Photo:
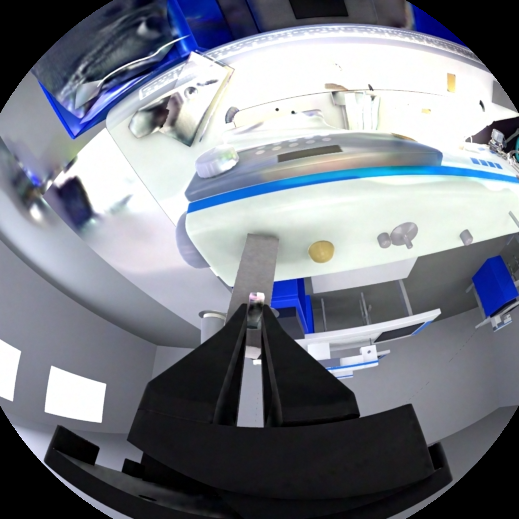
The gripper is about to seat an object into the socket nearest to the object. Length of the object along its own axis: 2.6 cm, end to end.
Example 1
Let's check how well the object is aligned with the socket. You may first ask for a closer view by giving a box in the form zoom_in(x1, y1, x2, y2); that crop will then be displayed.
zoom_in(200, 280, 300, 380)
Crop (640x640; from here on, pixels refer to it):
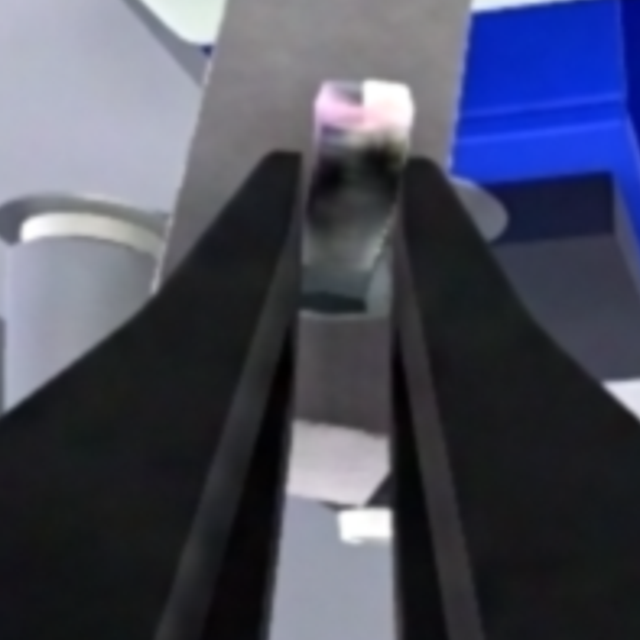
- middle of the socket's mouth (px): (332, 278)
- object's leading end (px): (338, 248)
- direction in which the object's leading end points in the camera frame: [-0.10, 0.67, 0.74]
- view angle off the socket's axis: 19°
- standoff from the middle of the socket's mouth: 1.9 mm
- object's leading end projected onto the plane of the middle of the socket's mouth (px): (336, 255)
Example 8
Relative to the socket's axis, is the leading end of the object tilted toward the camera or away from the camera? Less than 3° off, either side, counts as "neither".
toward
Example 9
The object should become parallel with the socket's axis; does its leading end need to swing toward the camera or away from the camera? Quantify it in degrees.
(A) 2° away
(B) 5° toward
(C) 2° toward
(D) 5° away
D
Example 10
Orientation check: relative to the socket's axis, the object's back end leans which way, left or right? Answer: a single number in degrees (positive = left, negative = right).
2
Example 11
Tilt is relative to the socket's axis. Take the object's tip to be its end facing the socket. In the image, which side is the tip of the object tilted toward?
Right
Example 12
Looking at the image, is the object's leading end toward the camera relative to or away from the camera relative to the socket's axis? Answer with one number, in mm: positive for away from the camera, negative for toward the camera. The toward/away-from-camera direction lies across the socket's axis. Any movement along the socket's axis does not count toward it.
2.4
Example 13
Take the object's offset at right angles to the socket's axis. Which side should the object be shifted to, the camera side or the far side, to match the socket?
The camera side, 2.4 mm.
